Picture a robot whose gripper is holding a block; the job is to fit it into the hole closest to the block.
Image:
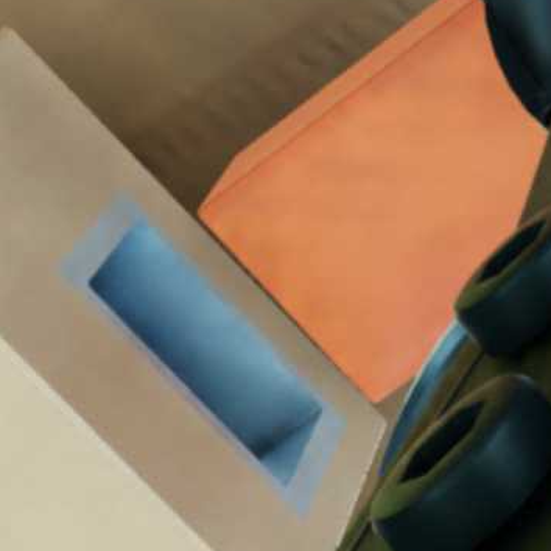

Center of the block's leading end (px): x=301, y=279
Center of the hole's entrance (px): x=211, y=349
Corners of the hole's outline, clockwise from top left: x=139, y=216, x=323, y=408, x=286, y=489, x=86, y=283
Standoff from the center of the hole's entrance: 10.6 mm
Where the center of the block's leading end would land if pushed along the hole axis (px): x=230, y=335
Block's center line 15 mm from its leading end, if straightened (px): x=404, y=198
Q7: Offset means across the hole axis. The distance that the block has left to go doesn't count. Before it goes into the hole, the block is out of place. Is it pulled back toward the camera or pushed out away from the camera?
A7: Pushed out
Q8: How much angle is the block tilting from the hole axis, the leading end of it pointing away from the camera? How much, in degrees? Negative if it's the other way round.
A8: 1
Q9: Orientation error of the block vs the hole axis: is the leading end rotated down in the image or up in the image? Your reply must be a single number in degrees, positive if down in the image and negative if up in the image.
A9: -1
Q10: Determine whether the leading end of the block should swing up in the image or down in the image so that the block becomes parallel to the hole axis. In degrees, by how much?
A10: 1 deg down
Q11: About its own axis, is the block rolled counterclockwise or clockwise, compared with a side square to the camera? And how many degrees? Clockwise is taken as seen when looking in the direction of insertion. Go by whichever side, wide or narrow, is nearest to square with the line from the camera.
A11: 14 deg counterclockwise
